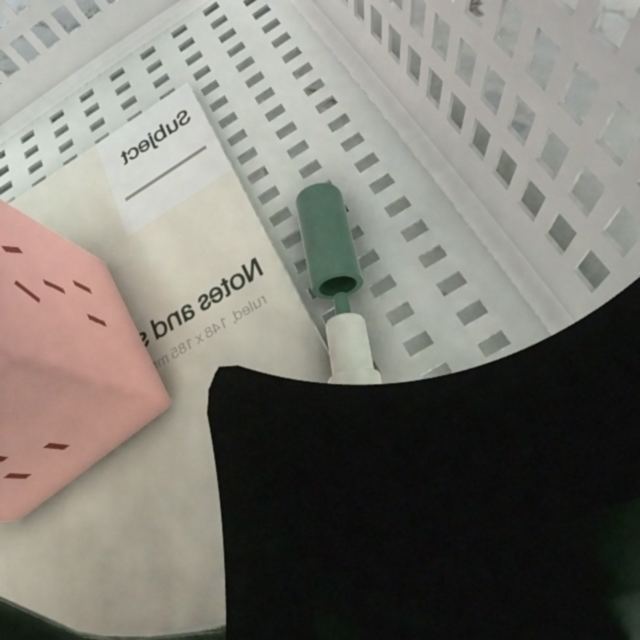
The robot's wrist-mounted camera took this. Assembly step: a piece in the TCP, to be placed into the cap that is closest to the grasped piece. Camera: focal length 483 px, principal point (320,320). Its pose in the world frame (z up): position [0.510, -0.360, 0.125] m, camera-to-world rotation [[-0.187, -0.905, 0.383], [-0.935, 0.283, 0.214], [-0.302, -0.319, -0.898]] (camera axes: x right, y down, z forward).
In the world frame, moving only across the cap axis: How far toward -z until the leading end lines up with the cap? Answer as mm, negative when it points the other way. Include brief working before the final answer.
Move to the right ≈ -0.2 mm, along [-0.01, -0.98, -0.18]
Move further from the camera ≈ 2.3 mm, along [-0.04, 0.18, -0.98]
z: -0.2 × -0.18 + 2.3 × -0.98 = -2.2 mm
Final answer: +2.2
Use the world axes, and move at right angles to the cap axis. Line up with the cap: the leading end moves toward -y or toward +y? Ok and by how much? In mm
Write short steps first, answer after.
Move to the right ≈ -0.2 mm, along [-0.01, -0.98, -0.18]
Move further from the camera ≈ 2.3 mm, along [-0.04, 0.18, -0.98]
y: -0.2 × -0.98 + 2.3 × 0.18 = 0.6 mm
Final answer: 0.6 mm +y
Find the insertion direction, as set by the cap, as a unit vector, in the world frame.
[1.00, 0.00, -0.04]
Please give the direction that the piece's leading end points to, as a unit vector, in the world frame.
[0.99, -0.04, -0.10]
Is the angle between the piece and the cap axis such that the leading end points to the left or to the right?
right
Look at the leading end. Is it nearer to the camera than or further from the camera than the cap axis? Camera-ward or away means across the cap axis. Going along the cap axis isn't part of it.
nearer
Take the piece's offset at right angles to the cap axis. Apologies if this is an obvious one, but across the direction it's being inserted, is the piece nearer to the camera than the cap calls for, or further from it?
nearer
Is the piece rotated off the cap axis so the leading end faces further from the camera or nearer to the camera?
further
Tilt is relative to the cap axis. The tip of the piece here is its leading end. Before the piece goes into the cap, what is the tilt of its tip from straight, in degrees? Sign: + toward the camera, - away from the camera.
-3°
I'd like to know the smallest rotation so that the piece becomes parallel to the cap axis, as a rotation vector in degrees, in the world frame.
[0, -3, 2]
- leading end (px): (340,293)
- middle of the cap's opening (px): (337,286)
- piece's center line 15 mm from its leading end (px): (348,346)
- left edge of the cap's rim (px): (318,290)
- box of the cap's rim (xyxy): [318, 276, 356, 295]
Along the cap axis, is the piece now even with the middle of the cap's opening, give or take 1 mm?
no
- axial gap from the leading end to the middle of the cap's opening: 3.4 mm
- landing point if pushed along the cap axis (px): (337,282)
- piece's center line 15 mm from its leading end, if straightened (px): (352,347)
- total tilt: 4°
